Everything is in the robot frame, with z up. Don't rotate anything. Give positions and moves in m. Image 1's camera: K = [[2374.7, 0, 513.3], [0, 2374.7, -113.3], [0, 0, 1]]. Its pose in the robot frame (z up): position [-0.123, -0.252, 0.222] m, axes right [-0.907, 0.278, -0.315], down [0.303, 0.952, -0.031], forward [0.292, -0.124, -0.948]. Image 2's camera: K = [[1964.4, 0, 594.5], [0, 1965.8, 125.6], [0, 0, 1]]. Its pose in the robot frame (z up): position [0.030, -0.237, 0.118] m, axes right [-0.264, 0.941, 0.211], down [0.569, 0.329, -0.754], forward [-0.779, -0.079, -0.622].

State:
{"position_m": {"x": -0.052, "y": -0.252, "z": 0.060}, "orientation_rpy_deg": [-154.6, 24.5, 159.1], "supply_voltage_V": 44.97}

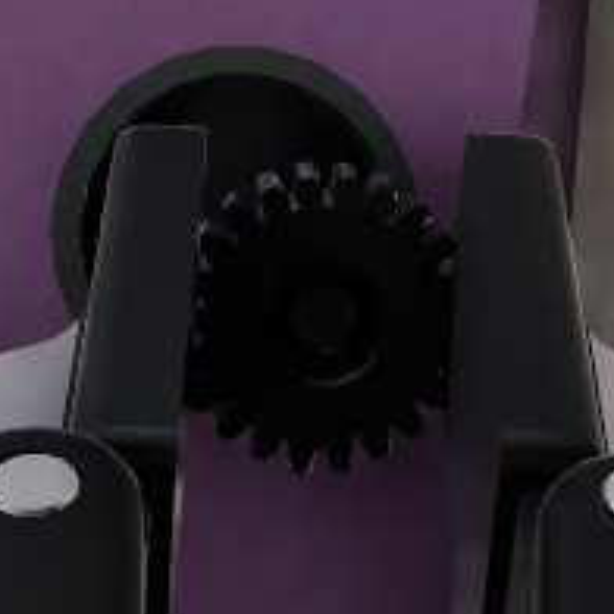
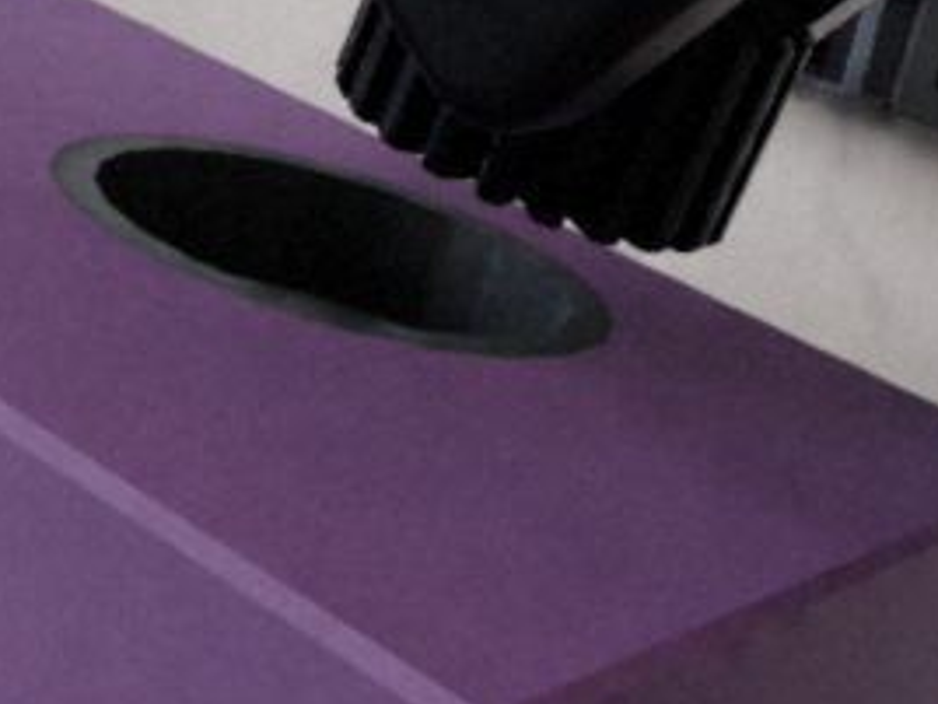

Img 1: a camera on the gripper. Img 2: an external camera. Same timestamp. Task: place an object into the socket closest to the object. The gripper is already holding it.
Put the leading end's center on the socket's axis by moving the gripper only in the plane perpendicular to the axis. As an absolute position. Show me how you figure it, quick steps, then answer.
Now at {"x": -0.052, "y": -0.252, "z": 0.060}
Move by {"x": 0.004, "y": -0.007, "z": 0.002}
x: -0.052 + 0.004 = -0.048
y: -0.252 - 0.007 = -0.259
z: 0.060 + 0.002 = 0.062
Answer: {"x": -0.048, "y": -0.259, "z": 0.062}

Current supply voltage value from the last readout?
44.97 V
